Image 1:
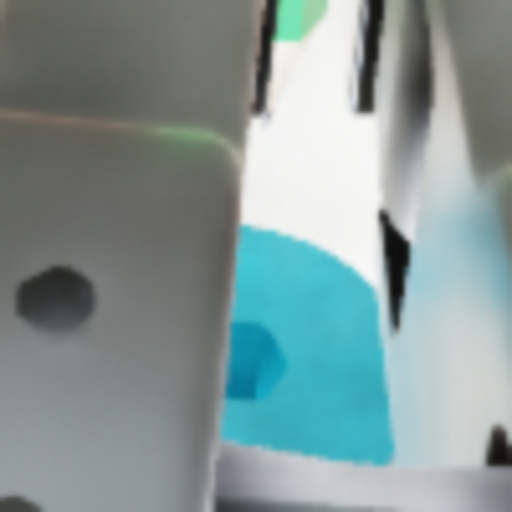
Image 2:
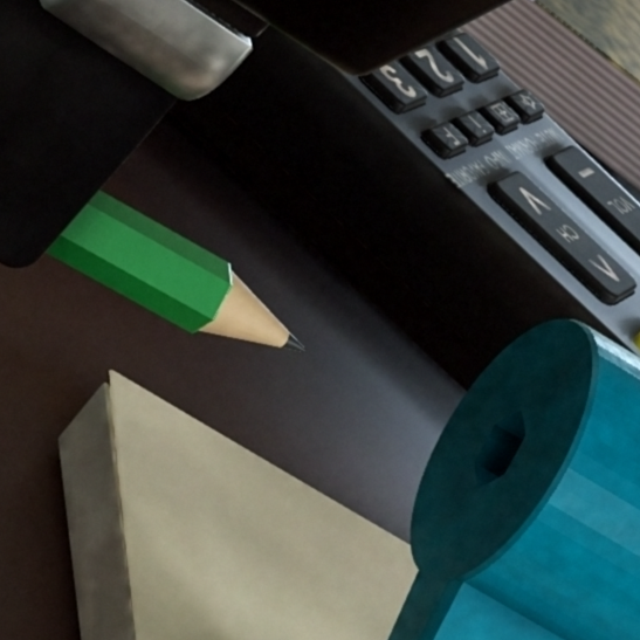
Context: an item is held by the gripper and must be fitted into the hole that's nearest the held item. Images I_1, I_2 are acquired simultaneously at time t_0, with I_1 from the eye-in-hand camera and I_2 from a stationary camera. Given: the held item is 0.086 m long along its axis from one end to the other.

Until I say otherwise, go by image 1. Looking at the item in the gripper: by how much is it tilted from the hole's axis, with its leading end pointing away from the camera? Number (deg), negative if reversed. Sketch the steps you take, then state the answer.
Leading end at [263, 128]
10 mm back along its center line: [273, 25]
If it were straight, that would be at [274, 27]
The difference has a component of 1.6 px away from the camera
At about 8.61 px/mm, that's 1.6 / 8.61 = 0.2 mm
Its back end leans asin(0.2 / 10) = 1° that way, so its leading end points towards the camera
Answer: -1
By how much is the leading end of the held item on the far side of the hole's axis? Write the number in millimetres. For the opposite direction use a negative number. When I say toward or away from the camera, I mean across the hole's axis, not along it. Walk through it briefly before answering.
Image 1: leading end at [263, 128], hole at [235, 359]
Image 2: leading end at [304, 350], hole at [499, 449]
Let g be the gap along the axis, d the offset away from image 1's camera, and s the offset to the right in image 1
s ≈ 0.1 mm
In image 1 it looks 16.8 mm out along the axis: 0.67 g + 0.74 d = 16.8
In image 2 it looks 1.4 mm across the axis (down is positive): 0.89 d - 0.46 s = 1.4
Solving: g = 23.3 mm, d = 1.6 mm
Answer: +1.6
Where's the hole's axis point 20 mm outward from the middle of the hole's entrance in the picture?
[256, 174]
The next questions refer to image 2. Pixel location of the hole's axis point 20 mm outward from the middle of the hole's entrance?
[340, 355]
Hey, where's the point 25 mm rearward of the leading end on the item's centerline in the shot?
[95, 233]
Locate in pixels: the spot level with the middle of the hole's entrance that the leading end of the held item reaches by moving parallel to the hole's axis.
[489, 459]
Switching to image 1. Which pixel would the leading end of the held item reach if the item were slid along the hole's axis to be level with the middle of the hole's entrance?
[239, 343]
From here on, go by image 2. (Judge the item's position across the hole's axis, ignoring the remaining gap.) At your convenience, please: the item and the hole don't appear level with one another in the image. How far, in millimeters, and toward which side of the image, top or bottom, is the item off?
Toward the bottom, 1.4 mm
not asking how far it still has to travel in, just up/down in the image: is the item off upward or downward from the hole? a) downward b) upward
a
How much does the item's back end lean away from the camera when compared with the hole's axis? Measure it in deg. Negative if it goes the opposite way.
0
